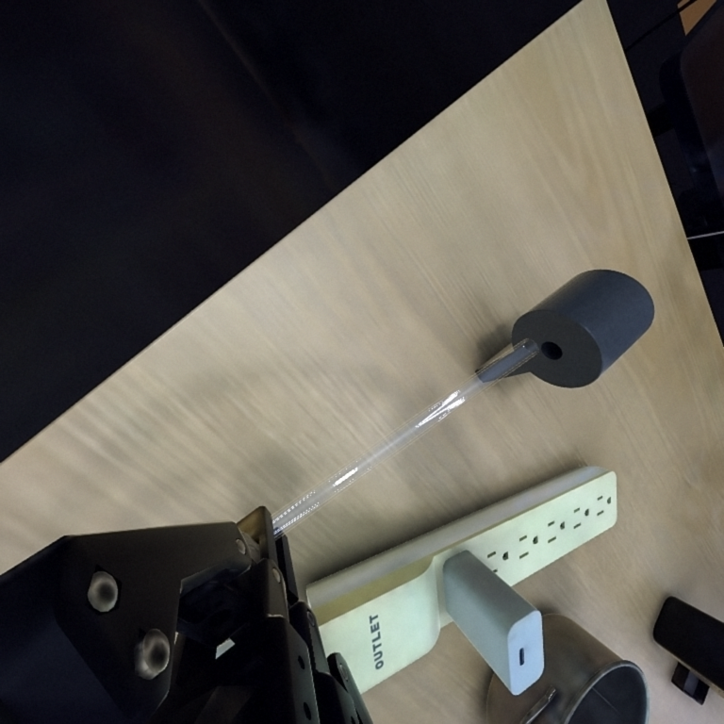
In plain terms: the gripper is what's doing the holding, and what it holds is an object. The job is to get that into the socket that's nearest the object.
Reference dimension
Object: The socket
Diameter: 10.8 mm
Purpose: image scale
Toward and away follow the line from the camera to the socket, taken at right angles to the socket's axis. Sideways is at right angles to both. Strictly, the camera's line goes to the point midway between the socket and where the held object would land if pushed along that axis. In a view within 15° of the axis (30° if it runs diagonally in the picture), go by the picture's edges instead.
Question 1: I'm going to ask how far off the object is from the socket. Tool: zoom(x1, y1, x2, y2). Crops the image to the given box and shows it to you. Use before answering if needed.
zoom(470, 270, 600, 400)
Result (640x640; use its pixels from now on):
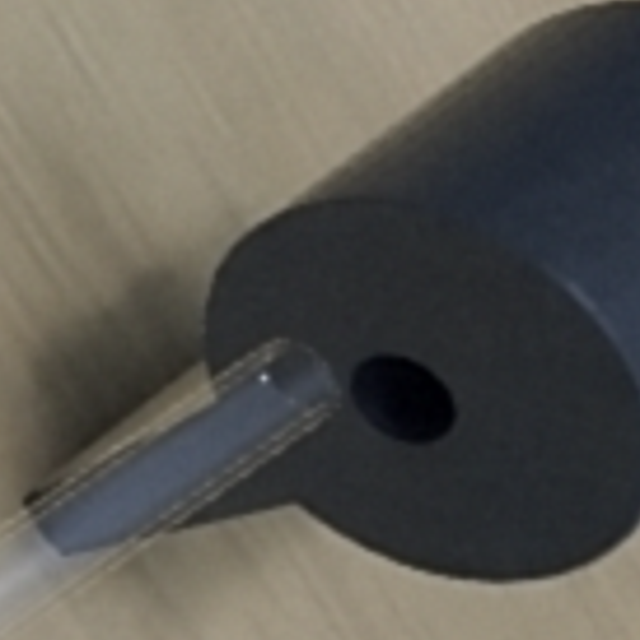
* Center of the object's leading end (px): (299, 377)
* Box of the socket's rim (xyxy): [350, 354, 455, 444]
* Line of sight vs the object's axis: 54°
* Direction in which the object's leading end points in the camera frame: [0.83, -0.52, 0.20]
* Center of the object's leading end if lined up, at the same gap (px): (372, 424)
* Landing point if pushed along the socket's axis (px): (329, 353)
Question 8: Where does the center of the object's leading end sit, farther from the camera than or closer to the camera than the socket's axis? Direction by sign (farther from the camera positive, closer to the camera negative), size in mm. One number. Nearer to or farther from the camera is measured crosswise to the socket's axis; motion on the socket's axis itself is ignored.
+2
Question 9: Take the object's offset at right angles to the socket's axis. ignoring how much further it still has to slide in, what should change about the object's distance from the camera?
make it closer
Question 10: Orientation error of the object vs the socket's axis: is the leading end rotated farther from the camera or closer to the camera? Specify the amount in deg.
Closer, 6°
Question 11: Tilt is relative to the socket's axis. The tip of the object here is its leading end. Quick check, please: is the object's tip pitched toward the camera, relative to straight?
Yes
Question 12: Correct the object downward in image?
Yes
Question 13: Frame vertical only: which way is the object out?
Toward the top
